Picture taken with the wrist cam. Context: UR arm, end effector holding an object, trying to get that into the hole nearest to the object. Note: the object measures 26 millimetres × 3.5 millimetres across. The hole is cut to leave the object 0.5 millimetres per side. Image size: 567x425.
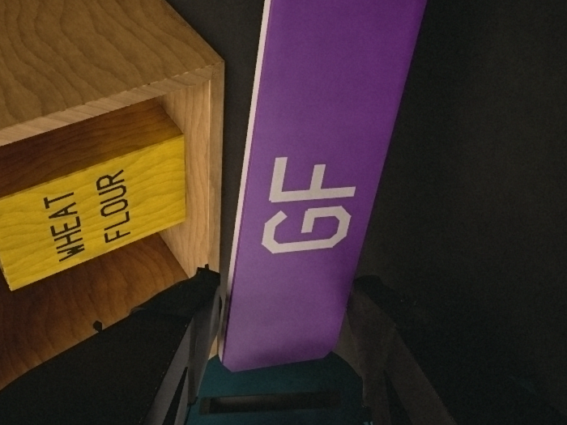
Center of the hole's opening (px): (269, 402)
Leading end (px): (276, 359)
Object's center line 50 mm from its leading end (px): (316, 160)
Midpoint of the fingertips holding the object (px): (286, 296)
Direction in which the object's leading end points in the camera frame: [-0.13, 0.83, 0.54]
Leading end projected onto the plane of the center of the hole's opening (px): (281, 397)
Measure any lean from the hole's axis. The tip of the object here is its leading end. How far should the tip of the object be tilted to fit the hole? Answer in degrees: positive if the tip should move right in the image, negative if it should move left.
+13°
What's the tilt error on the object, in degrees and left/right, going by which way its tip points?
13° left
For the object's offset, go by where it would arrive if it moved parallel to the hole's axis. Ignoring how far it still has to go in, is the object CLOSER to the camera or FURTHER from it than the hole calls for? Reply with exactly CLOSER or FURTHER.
FURTHER
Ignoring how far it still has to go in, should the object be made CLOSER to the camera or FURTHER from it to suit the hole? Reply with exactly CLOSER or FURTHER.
CLOSER
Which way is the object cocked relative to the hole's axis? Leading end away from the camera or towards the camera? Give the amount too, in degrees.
Away, 4 degrees
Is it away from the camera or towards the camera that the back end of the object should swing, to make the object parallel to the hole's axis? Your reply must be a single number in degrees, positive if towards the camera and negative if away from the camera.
-4
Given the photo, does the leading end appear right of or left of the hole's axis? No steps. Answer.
Right
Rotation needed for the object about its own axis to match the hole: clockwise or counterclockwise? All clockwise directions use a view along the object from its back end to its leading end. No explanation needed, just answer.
Clockwise
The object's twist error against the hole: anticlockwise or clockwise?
The twist error is anticlockwise.
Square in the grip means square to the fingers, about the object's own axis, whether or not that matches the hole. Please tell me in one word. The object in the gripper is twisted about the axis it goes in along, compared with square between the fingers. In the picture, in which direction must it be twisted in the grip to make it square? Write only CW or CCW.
CW
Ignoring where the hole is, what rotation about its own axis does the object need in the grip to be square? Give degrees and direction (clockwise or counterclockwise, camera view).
21° clockwise
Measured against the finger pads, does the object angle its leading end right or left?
Left
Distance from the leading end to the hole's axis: 3.0 mm
